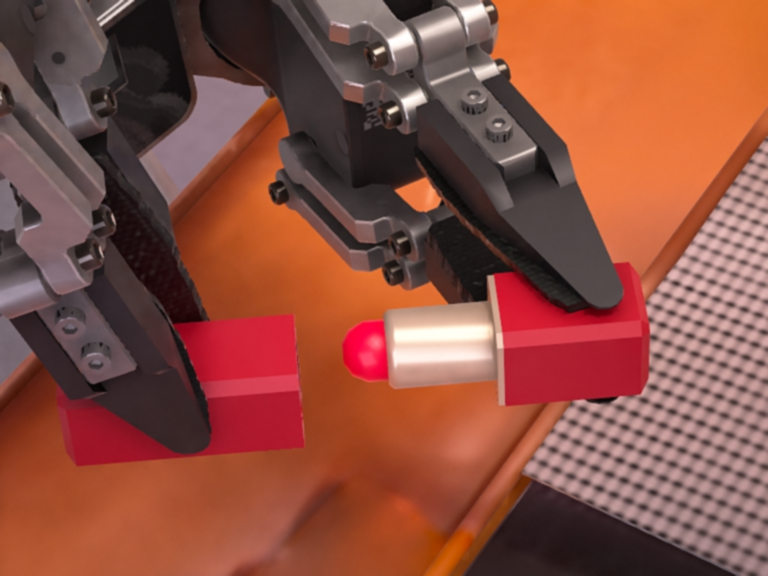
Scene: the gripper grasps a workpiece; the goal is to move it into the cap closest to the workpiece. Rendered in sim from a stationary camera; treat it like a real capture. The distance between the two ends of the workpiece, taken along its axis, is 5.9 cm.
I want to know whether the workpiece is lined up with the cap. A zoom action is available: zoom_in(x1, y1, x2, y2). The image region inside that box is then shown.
zoom_in(280, 190, 580, 490)
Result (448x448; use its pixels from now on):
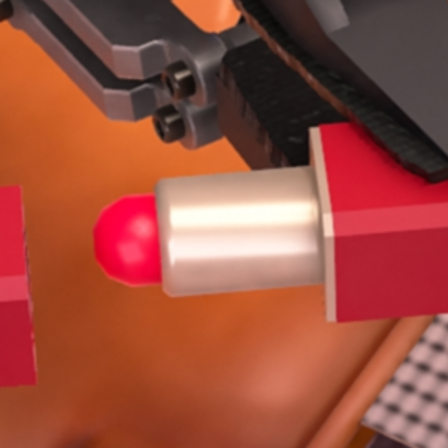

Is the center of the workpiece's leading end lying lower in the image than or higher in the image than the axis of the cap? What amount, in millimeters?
4.5 mm higher

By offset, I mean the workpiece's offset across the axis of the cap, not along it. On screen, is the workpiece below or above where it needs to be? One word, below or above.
above
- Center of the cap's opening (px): (28, 284)
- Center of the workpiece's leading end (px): (93, 244)
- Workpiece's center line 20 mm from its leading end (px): (245, 231)
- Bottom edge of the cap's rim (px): (34, 348)
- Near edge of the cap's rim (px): (27, 284)
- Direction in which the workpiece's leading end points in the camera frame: [-1.00, 0.09, -0.02]

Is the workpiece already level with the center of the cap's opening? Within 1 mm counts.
No
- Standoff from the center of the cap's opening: 8.9 mm
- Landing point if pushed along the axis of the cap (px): (26, 249)
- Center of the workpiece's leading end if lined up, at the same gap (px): (96, 278)
